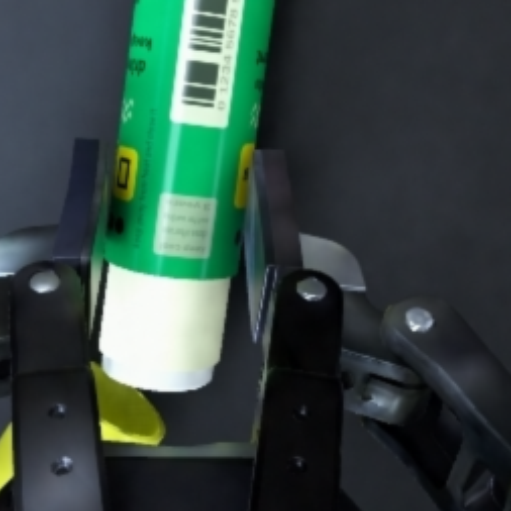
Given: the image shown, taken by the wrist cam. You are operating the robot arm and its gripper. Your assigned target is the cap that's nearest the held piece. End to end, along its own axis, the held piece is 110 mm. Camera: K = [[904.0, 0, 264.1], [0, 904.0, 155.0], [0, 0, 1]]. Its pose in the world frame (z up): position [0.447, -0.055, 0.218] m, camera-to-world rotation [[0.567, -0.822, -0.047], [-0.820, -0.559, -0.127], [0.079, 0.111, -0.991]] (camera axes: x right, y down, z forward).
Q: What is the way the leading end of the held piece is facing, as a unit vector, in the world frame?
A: [-0.89, -0.45, 0.02]
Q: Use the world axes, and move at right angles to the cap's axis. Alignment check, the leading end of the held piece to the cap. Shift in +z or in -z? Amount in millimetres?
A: 4.6 mm -z
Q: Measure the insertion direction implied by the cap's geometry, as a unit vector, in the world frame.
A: [-1.00, 0.00, 0.01]
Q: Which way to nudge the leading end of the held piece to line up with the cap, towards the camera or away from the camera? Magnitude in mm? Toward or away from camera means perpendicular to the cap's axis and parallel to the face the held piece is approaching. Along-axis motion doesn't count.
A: 3.7 mm away
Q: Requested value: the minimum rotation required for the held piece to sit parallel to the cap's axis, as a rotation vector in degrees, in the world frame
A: [0, -1, -27]
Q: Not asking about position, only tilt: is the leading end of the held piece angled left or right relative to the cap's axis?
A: Right
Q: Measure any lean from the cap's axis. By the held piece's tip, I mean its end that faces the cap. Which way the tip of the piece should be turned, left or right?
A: It should be turned to the left.
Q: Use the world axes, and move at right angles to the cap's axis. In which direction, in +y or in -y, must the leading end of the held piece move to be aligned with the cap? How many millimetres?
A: 5.2 mm +y
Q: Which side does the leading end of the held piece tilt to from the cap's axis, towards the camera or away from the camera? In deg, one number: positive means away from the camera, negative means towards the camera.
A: 3.4
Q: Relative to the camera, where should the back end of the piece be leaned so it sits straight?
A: Away from the camera
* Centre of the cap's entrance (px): [109, 396]
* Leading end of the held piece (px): [157, 372]
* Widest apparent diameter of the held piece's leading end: 111 px
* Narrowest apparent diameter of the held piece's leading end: 36 px
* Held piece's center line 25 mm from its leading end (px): [171, 263]
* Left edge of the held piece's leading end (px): [102, 364]
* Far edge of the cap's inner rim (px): [121, 380]
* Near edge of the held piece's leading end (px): [147, 390]
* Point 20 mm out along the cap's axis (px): [158, 324]
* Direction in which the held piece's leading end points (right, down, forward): [-0.14, 0.99, 0.07]
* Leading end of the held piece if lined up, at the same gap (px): [138, 353]
